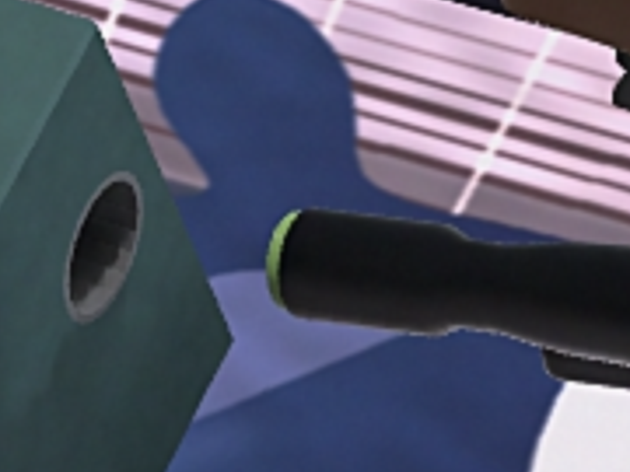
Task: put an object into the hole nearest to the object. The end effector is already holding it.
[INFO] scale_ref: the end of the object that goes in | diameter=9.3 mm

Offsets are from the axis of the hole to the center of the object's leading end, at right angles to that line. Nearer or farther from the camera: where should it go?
nearer

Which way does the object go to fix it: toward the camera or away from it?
Toward the camera, 5.0 mm.

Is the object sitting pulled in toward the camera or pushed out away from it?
Pushed out away from the camera, 5.0 mm.

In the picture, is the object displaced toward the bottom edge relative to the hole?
No

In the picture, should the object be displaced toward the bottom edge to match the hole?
Yes

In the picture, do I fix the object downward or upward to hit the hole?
Fix it downward in the picture.

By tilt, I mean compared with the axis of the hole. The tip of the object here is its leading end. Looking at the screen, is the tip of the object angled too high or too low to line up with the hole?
Too low

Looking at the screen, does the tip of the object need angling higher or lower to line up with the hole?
Higher

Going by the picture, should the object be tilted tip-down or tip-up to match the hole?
tip-up

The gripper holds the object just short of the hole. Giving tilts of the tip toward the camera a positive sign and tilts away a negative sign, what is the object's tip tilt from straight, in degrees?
-9.0°

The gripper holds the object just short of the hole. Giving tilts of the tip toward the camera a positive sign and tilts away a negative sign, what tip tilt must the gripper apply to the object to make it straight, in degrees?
+9.0°
